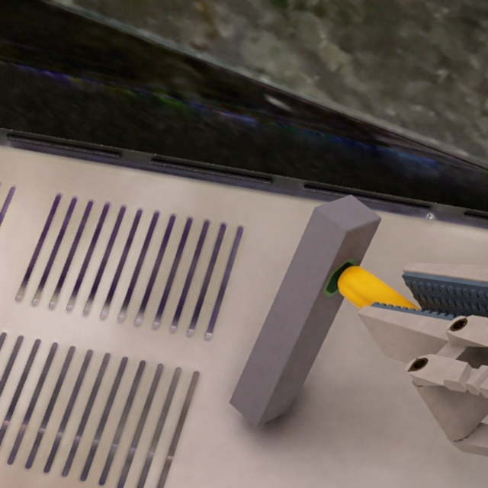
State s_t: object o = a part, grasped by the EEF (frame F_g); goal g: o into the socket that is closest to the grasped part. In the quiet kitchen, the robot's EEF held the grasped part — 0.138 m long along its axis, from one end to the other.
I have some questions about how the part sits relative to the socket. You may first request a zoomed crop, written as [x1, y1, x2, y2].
[310, 230, 410, 330]
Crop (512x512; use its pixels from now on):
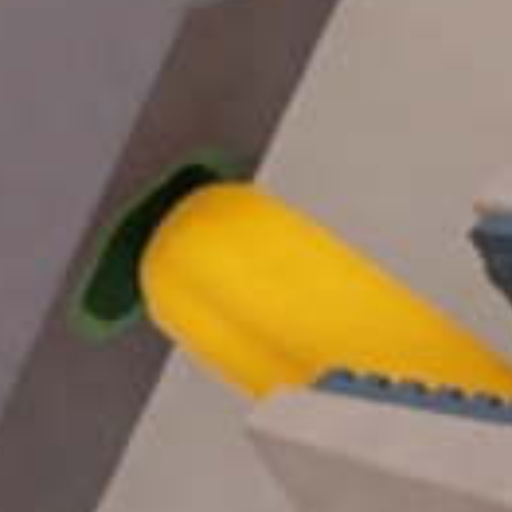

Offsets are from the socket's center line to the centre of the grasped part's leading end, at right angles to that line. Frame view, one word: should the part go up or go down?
down

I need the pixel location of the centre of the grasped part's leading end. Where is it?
(178, 234)

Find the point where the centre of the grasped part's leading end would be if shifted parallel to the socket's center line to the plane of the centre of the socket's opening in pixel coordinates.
(153, 214)

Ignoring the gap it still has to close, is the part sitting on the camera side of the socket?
Yes

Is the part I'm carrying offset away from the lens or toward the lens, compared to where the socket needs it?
It's offset toward the lens.

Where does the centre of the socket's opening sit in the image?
(152, 243)

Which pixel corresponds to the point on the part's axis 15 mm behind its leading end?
(334, 350)

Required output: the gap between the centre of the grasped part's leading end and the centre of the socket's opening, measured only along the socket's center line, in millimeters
2.5 mm

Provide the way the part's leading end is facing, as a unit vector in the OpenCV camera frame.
[-0.69, -0.53, 0.49]

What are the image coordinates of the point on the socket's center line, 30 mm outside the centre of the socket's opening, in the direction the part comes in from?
(464, 492)
